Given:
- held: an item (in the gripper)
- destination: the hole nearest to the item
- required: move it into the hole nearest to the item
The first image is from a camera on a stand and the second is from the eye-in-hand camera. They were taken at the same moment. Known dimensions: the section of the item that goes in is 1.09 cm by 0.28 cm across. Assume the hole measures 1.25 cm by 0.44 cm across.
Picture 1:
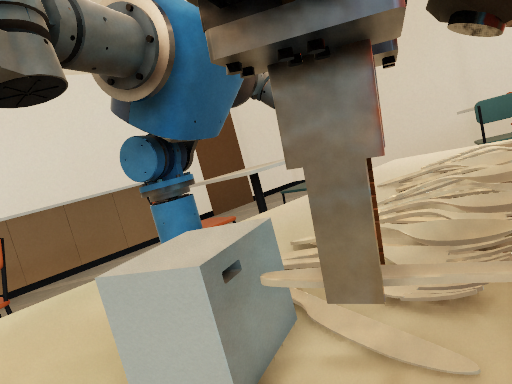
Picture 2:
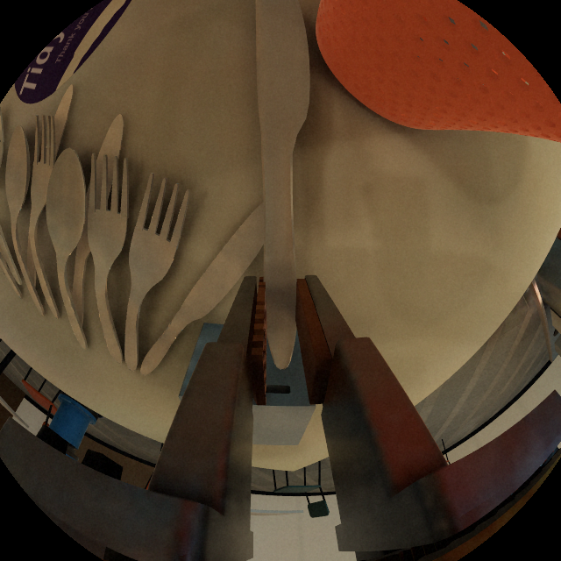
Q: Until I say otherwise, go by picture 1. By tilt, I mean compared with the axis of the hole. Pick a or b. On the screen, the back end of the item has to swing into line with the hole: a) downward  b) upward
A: b

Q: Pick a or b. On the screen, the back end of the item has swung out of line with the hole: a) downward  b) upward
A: a

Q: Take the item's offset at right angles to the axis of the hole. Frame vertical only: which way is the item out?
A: Toward the bottom

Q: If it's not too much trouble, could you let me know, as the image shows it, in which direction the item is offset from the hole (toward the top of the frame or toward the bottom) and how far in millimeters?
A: Toward the bottom of the frame, 3.5 mm

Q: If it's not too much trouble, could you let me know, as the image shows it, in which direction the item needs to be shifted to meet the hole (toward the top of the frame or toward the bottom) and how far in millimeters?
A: Toward the top of the frame, 3.5 mm

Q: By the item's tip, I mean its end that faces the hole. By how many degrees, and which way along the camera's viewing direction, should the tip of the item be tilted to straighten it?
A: 8.2° away from the camera

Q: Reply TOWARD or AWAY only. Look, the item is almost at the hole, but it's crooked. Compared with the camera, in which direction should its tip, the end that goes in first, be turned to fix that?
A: AWAY

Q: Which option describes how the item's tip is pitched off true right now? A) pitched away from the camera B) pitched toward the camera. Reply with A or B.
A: B
